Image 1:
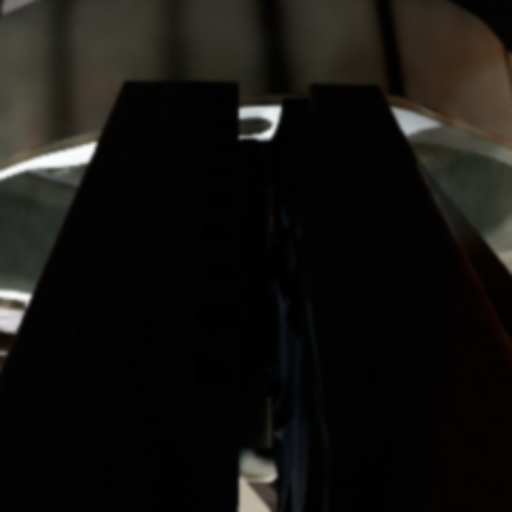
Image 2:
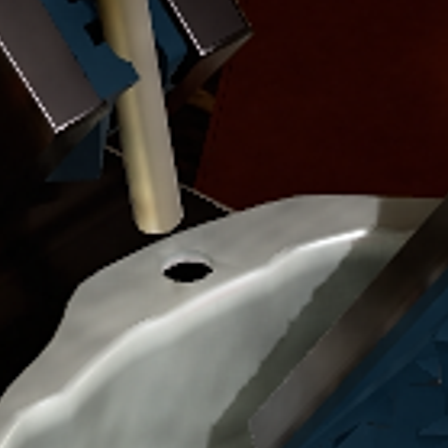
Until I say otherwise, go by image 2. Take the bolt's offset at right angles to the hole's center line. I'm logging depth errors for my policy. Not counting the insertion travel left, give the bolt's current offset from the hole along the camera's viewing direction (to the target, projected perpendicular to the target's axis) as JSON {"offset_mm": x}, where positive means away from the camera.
{"offset_mm": 2.6}

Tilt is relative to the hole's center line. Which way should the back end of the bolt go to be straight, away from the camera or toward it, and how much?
Away from the camera, 3 degrees.

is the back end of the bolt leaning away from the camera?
no

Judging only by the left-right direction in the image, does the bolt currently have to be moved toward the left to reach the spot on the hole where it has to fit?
No

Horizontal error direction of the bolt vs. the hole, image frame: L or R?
L

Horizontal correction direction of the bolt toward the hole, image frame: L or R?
R

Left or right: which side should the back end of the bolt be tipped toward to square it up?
Right

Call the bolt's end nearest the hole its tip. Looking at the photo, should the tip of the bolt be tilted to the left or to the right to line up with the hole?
To the left.

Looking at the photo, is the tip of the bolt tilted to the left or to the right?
To the right.
